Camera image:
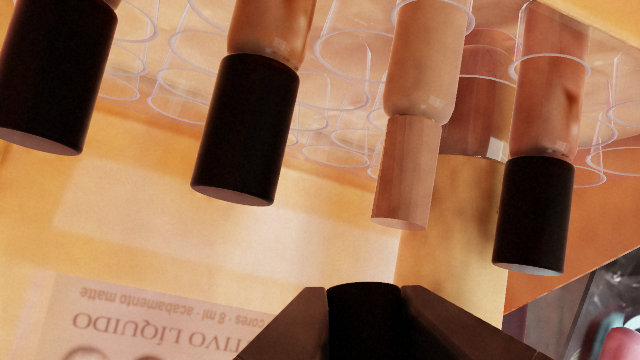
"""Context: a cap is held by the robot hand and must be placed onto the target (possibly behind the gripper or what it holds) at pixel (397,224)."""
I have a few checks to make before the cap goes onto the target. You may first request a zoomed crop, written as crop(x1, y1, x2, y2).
crop(260, 150, 470, 360)
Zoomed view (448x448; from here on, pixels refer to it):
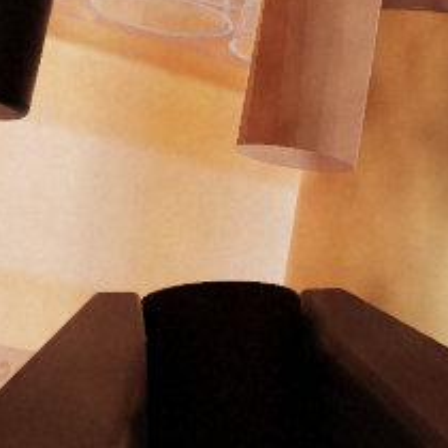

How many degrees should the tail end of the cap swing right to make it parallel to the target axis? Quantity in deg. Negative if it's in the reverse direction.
-13

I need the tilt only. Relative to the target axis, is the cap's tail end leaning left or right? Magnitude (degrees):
Right, 13°

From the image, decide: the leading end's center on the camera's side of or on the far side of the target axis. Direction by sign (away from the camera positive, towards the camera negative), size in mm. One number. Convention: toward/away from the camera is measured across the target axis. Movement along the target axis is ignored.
2

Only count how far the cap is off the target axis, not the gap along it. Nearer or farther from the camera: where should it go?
nearer

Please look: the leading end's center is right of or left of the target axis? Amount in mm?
Left, 5 mm

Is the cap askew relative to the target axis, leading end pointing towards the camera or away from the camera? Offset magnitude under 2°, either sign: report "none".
Away

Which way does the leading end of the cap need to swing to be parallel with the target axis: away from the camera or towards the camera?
Towards

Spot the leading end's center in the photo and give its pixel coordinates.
(219, 297)

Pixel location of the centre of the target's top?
(294, 159)

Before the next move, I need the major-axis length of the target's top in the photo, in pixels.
123 px

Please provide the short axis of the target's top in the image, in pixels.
20 px

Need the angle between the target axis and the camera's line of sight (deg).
80°

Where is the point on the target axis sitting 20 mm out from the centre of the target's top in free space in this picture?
(257, 384)

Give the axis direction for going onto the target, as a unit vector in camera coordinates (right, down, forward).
[0.19, -0.96, 0.22]

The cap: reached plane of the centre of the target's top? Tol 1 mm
No

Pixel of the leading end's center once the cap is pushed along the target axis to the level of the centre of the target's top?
(243, 154)
